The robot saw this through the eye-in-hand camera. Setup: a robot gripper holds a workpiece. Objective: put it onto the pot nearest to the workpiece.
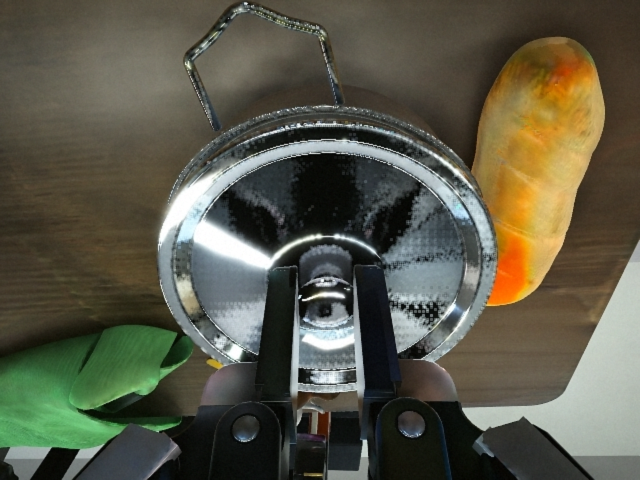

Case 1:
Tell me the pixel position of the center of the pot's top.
(325, 254)

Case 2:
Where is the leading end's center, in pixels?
(326, 278)

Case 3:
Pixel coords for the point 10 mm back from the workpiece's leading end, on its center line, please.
(327, 300)

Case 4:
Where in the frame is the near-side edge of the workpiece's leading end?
(329, 142)

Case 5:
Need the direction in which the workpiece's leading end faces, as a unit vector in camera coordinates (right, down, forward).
[0.00, -0.55, 0.83]

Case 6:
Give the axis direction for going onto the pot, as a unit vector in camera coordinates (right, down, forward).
[0.02, -0.67, 0.74]

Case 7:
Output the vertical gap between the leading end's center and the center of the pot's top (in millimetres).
10.3

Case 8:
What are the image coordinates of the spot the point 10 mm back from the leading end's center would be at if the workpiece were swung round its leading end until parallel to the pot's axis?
(326, 304)

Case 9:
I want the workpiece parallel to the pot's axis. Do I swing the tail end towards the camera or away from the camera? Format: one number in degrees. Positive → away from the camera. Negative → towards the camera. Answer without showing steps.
8

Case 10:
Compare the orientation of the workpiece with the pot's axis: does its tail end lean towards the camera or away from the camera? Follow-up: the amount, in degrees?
8° towards

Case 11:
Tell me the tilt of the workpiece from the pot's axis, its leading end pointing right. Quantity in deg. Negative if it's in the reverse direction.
-1

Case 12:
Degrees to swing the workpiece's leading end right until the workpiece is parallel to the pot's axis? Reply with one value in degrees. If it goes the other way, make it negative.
1

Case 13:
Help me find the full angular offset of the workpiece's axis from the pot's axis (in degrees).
8
